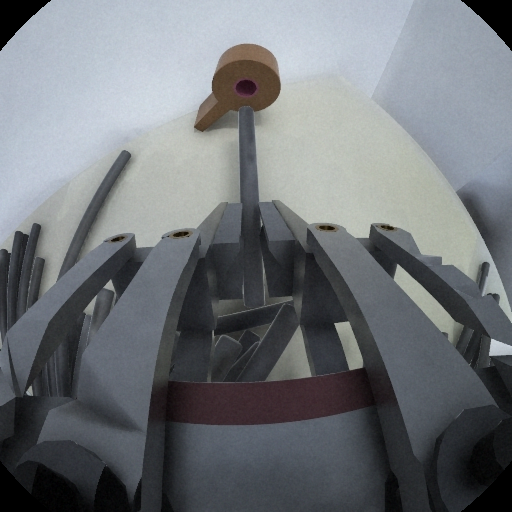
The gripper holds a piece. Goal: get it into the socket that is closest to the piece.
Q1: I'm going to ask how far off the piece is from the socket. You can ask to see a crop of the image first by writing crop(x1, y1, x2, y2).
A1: crop(200, 60, 300, 160)
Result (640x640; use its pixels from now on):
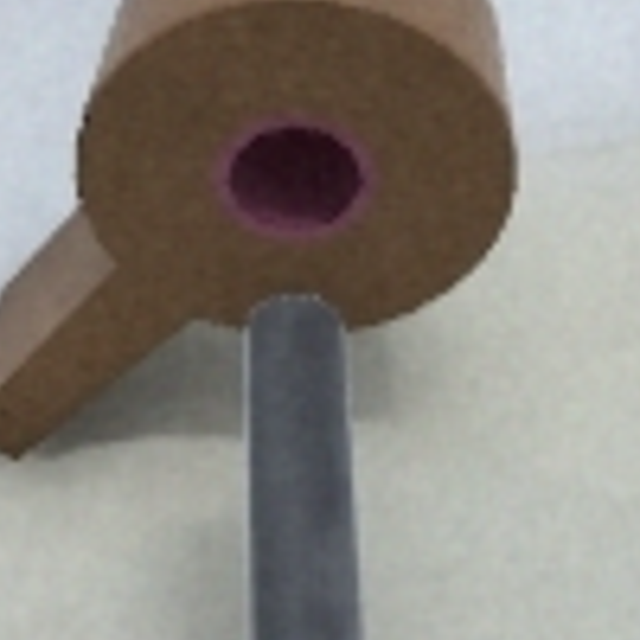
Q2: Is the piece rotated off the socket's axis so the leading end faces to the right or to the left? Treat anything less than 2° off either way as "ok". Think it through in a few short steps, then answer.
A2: Leading end at [293, 321]
30 mm back along its center line: [302, 521]
If it were straight, that would be at [282, 500]
The difference has a component of 21.2 px to the right
At about 10.07 px/mm, that's 21.2 / 10.07 = 2.1 mm
Its back end leans asin(2.1 / 30) = 4° that way, so its leading end points to the left
Answer: left
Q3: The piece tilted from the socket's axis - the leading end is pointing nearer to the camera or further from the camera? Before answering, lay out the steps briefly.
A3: Leading end at [293, 321]
30 mm back along its center line: [302, 521]
If it were straight, that would be at [282, 500]
The difference has a component of 22.5 px further from the camera
At about 6.81 px/mm, that's 22.5 / 6.81 = 3.3 mm
Its back end leans asin(3.3 / 30) = 6° that way, so its leading end points nearer to the camera
Answer: nearer
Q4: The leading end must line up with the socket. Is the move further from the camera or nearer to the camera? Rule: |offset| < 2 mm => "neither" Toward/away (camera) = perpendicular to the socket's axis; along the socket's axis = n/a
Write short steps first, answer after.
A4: Leading end at [293, 321], socket at [294, 179]
Gap along the axis ≈ 19.8 mm
Pushed straight in, it lands at [300, 228]
Its miss has a component of 48.0 px further from the camera
Scale that way ≈ 6.55 px/mm
Offset = 48.0 / 6.55 = 7.3 mm
Answer: nearer
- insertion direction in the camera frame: [0.01, -0.96, 0.27]
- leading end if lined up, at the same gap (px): [287, 270]
